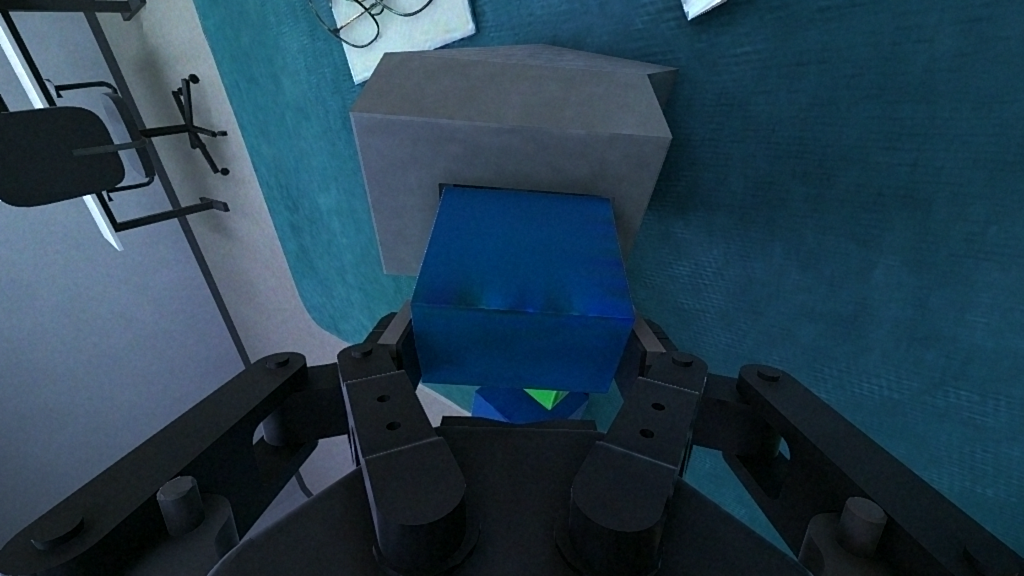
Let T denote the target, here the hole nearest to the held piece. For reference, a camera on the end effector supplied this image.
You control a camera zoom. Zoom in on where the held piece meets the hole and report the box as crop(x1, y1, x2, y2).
crop(360, 140, 650, 430)
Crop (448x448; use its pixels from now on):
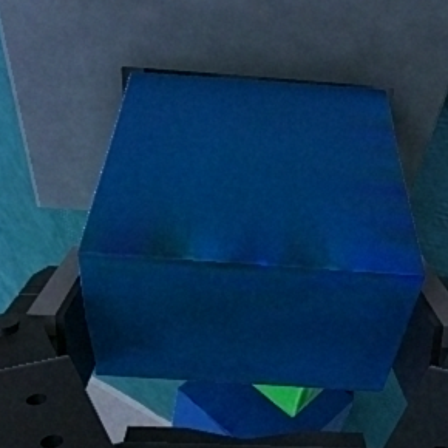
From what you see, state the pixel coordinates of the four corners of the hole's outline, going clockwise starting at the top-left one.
(120, 65), (396, 86), (361, 207), (129, 190)
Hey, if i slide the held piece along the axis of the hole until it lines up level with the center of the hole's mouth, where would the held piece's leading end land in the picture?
(253, 135)
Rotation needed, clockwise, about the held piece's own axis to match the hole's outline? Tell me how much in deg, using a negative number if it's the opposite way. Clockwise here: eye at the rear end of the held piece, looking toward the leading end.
0
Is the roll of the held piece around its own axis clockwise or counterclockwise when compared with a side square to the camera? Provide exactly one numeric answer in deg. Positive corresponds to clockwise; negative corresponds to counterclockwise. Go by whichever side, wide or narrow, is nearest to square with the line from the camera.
4
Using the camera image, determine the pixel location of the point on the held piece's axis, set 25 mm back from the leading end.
(251, 205)
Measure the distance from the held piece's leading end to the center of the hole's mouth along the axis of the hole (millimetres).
2.8
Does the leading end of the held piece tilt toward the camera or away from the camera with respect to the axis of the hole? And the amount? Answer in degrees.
4° away
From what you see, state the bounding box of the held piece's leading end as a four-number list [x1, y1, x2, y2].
[130, 70, 387, 204]
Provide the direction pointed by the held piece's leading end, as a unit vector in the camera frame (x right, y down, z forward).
[0.03, -0.69, 0.72]
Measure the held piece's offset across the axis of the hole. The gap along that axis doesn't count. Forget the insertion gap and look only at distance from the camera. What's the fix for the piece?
Move it away from the camera.
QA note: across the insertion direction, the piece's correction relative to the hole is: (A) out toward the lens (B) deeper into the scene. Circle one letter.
B
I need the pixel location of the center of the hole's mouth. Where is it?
(252, 142)
